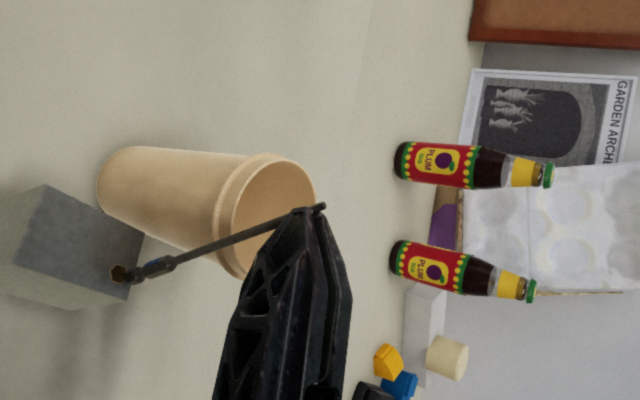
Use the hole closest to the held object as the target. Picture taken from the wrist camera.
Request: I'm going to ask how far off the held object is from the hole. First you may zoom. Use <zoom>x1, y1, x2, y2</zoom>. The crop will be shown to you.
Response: <zoom>100, 230, 200, 330</zoom>
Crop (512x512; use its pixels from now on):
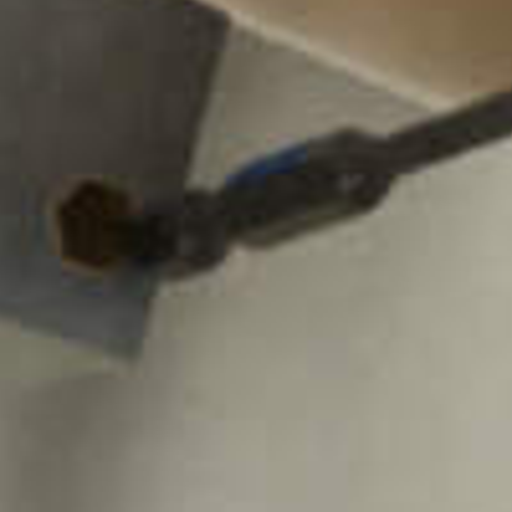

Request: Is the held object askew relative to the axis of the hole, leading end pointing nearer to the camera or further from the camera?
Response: Further

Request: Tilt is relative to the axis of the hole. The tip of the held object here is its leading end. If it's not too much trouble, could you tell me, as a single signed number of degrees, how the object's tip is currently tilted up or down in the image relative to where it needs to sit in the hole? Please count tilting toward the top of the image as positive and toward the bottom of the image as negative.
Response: -6.4°

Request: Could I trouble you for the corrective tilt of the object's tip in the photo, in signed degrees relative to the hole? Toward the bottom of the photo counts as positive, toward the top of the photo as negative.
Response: -6.4°

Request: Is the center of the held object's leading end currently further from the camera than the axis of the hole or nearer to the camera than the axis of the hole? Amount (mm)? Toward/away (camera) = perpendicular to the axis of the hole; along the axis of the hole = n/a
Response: Further, 4.0 mm

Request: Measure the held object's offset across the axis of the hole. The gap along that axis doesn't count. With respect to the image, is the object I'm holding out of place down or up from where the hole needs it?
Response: down

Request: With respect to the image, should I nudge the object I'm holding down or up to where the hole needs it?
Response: up

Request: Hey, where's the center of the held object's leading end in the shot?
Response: (156, 245)

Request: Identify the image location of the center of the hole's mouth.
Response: (97, 225)

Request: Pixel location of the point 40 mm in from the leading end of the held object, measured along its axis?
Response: (491, 119)

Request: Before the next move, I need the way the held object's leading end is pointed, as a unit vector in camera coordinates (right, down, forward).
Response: [-0.84, 0.32, 0.43]

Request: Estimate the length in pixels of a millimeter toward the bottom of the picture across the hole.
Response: 12.0

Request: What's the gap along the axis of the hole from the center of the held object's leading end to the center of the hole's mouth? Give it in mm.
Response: 1.6 mm

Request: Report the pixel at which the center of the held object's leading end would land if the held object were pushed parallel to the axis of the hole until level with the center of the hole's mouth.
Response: (143, 247)

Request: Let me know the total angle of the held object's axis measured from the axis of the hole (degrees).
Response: 6.6°
